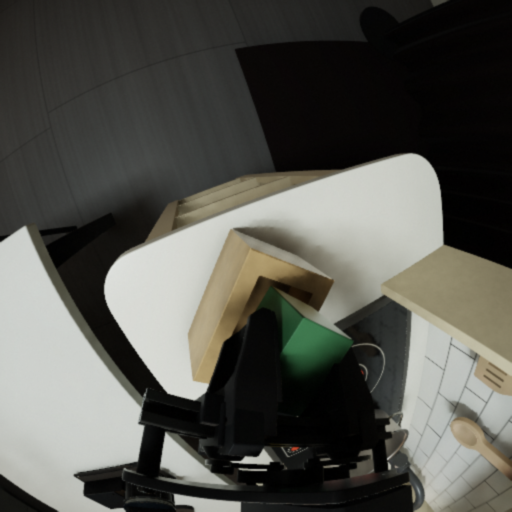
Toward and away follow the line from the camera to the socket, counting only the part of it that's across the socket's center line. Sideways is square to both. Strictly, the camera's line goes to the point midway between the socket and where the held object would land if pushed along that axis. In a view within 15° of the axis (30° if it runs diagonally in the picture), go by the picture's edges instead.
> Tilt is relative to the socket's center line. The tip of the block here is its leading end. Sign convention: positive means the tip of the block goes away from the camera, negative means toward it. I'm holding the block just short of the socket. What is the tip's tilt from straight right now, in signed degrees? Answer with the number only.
7
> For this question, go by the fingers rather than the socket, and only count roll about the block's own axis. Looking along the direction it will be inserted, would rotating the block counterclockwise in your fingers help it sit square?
Yes
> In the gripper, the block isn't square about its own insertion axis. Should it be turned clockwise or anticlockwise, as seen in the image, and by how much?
anticlockwise, 7°
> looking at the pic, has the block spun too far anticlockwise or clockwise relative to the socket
clockwise
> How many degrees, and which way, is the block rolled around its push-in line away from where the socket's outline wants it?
8° clockwise.
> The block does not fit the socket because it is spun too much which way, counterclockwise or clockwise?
clockwise
